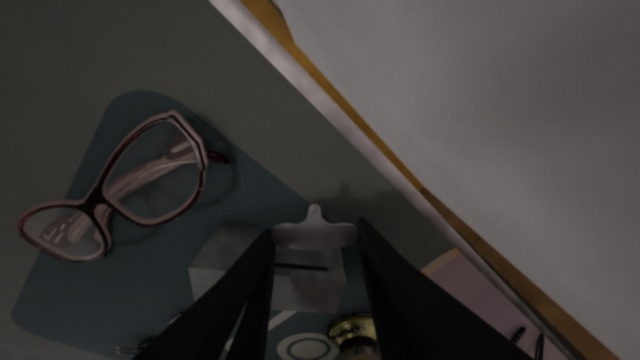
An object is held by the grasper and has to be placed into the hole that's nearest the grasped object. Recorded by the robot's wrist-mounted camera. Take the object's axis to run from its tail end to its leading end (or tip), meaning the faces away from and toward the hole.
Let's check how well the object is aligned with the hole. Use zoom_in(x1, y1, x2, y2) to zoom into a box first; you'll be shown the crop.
zoom_in(190, 140, 400, 350)
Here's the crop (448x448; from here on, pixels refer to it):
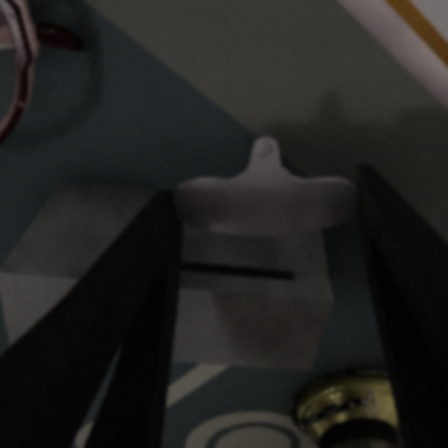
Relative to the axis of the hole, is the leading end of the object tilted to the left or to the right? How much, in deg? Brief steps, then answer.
Leading end at (265, 234)
20 mm back along its center line: (265, 166)
If it were straight, that would be at (279, 167)
The difference has a component of 13.7 px to the left
At about 4.54 px/mm, that's 13.7 / 4.54 = 3.0 mm
Its tail end leans asin(3.0 / 20) = 9° that way, so its leading end points to the right
Answer: right, 9°
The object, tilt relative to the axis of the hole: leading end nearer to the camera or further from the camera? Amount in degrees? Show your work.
Leading end at (265, 234)
20 mm back along its center line: (265, 166)
If it were straight, that would be at (279, 167)
The difference has a component of 0.4 px nearer to the camera
At about 2.76 px/mm, that's 0.4 / 2.76 = 0.1 mm
Its tail end leans asin(0.1 / 20) = 0° that way
Answer: 0°
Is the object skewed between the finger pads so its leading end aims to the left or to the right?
left
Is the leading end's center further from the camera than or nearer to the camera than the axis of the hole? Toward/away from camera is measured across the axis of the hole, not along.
nearer
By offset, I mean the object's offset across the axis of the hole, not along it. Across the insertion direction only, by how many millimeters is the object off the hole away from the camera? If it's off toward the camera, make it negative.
-4.9 mm
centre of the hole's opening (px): (213, 268)
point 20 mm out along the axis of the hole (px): (221, 213)
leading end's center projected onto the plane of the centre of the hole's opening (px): (253, 291)
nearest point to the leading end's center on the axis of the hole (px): (221, 212)
